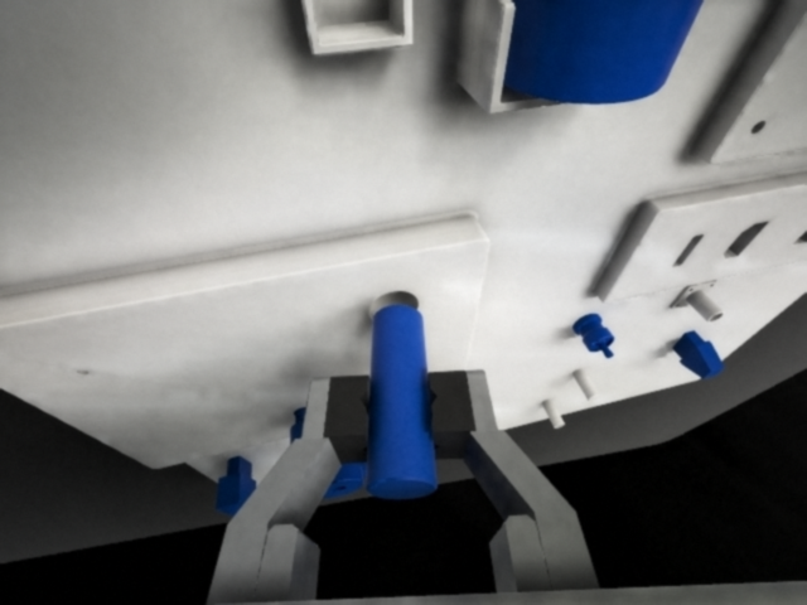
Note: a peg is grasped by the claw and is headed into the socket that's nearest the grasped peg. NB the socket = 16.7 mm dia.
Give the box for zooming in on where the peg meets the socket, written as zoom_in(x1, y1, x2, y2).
zoom_in(290, 170, 610, 490)
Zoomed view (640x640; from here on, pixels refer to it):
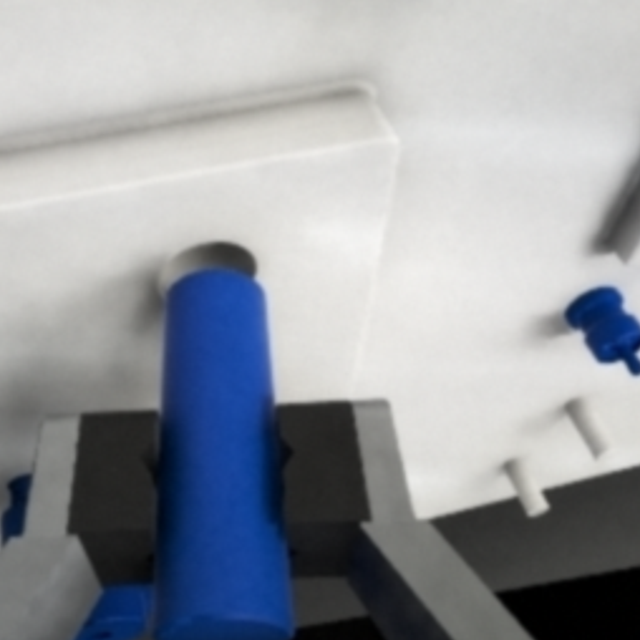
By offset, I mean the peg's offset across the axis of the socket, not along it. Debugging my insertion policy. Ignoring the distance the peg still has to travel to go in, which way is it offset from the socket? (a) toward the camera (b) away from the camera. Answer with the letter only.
a
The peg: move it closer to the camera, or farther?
Farther
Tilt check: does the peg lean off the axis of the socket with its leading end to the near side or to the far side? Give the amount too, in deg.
far side, 3°
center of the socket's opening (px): (207, 277)
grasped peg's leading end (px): (215, 300)
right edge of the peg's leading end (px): (265, 294)
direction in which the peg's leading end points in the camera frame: [-0.03, -0.74, 0.67]
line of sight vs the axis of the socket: 51°
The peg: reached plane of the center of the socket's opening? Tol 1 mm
no
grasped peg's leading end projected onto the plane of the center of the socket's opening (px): (205, 265)
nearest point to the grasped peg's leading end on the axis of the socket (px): (217, 312)
